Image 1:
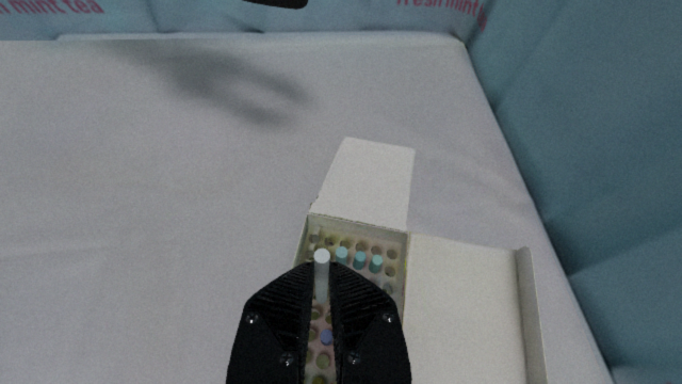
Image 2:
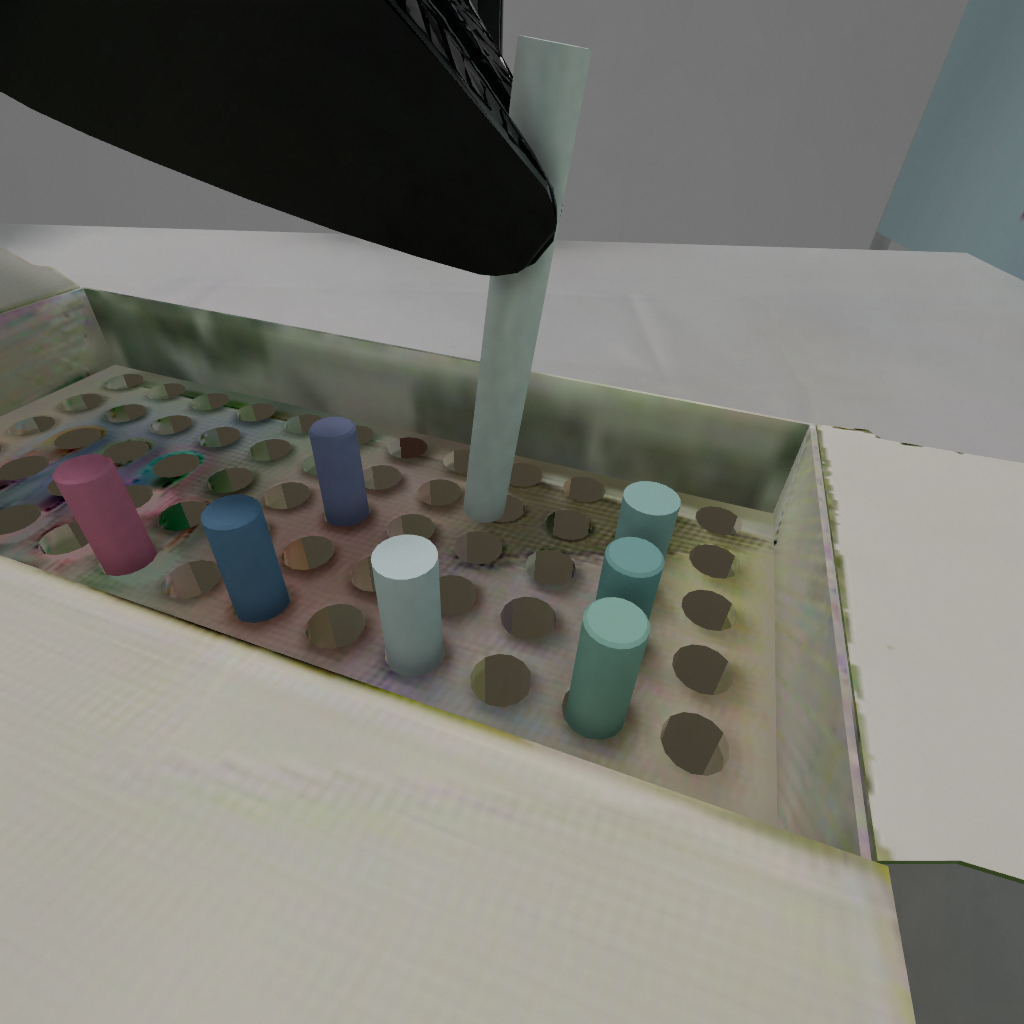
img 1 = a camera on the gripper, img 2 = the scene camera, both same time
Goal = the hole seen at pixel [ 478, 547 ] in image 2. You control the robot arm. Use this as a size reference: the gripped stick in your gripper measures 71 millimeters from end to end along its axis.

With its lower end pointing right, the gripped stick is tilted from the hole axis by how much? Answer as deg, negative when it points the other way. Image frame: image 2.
-6
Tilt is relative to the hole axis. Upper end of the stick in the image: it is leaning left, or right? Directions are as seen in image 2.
right
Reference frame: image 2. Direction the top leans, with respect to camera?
Toward the camera.
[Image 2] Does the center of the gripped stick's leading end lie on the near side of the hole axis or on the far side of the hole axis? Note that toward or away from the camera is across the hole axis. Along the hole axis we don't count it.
Far side
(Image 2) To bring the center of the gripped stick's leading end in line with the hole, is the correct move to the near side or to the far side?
Near side
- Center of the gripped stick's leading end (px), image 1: [321, 298]
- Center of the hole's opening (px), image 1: [334, 297]
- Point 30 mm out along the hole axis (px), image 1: [335, 287]
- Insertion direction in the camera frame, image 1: [-0.04, 0.50, 0.86]
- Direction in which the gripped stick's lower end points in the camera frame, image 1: [-0.06, 0.60, 0.80]
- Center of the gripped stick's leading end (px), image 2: [483, 510]
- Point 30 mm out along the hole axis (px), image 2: [479, 396]
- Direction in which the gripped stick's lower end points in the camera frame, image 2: [-0.15, 0.75, 0.64]
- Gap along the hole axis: 0.8 mm
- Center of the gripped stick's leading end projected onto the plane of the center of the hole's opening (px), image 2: [483, 513]
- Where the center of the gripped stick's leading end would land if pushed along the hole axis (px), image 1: [321, 298]
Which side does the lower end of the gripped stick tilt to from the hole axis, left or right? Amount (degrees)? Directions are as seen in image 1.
Left, 1°
